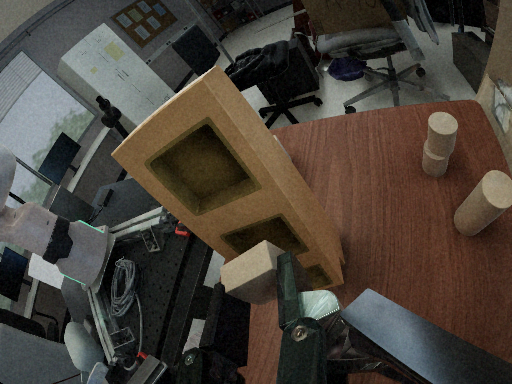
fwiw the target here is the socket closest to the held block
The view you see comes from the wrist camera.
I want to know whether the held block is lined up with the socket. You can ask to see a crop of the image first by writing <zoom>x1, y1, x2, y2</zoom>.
<zoom>170, 170, 340, 340</zoom>
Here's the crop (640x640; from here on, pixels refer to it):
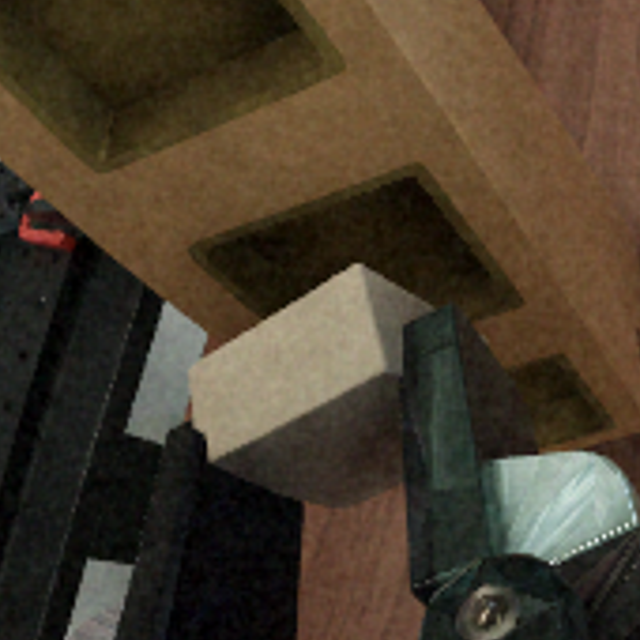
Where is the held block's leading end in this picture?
(338, 355)
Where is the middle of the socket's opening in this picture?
(360, 280)
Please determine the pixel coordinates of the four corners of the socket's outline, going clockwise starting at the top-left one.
(196, 251), (413, 174), (512, 303), (319, 358)
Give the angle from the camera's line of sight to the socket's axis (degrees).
55.1°
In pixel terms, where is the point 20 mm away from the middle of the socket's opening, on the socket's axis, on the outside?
(357, 405)
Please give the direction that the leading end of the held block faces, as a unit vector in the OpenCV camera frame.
[-0.16, -0.64, 0.75]
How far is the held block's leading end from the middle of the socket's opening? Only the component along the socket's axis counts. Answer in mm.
13.2 mm
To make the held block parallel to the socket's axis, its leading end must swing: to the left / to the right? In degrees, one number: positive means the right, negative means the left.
11.5
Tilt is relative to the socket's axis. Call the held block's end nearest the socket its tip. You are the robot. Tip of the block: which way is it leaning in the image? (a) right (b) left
b
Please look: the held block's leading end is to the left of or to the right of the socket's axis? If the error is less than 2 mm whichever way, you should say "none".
left
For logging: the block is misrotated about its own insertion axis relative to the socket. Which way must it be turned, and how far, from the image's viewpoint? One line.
clockwise 9.3 degrees
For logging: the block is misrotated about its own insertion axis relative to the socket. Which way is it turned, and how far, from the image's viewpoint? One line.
counterclockwise 9.3 degrees
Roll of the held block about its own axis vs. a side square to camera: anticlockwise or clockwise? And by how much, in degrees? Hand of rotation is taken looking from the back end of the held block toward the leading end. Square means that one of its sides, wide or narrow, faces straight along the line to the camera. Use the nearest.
anticlockwise, 33.9°
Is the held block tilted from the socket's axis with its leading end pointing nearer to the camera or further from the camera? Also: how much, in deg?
further, 1.0°
